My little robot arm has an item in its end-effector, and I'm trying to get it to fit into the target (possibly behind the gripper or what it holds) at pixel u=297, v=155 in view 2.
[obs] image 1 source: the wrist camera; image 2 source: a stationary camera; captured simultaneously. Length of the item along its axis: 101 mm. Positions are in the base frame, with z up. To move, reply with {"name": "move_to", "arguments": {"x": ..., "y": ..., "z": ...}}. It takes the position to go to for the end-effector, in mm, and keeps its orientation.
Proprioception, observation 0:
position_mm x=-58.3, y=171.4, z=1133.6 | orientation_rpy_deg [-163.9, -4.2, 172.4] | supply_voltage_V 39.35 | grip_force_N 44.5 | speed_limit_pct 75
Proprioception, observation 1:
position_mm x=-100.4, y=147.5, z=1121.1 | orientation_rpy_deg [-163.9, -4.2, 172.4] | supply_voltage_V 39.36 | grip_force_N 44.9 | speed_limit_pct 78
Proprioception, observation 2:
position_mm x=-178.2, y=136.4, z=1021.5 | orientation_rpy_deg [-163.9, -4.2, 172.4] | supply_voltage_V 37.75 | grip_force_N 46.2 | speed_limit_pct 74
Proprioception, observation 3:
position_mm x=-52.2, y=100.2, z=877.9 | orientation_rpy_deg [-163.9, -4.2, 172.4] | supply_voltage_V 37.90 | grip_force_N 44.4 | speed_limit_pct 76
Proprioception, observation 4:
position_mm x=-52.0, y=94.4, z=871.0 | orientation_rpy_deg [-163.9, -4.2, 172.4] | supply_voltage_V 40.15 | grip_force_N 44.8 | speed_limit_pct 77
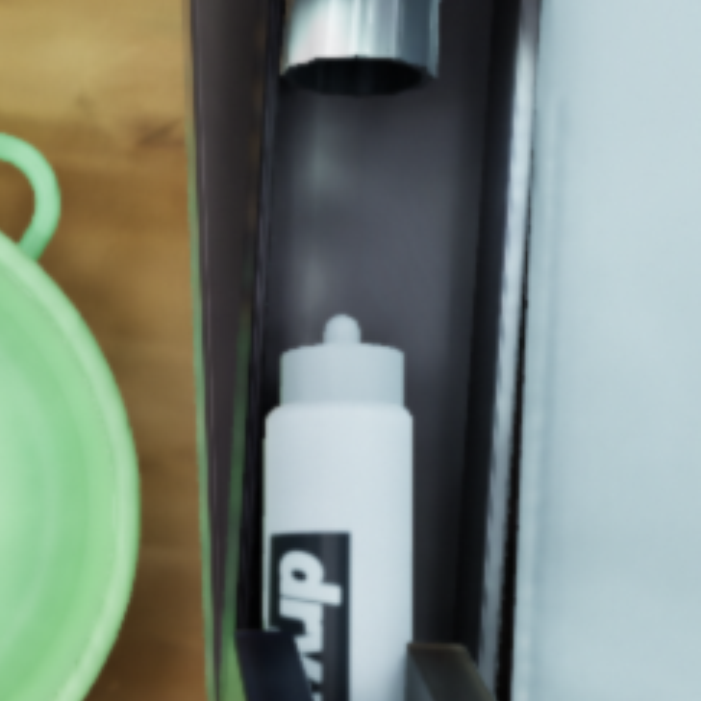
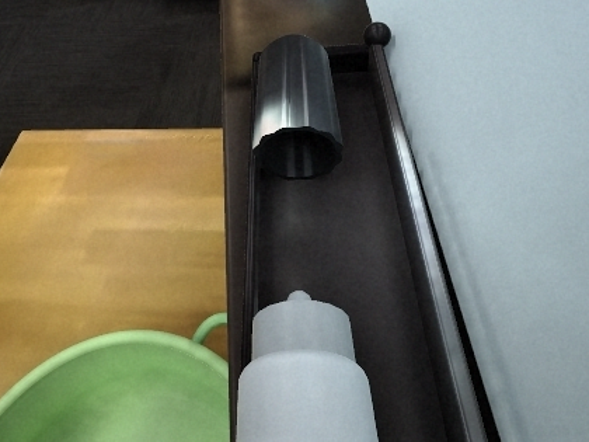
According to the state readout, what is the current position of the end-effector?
x=-52.0, y=94.4, z=871.0
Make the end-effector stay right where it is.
{"name": "move_to", "arguments": {"x": -52.0, "y": 94.4, "z": 871.0}}
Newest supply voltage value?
40.15 V
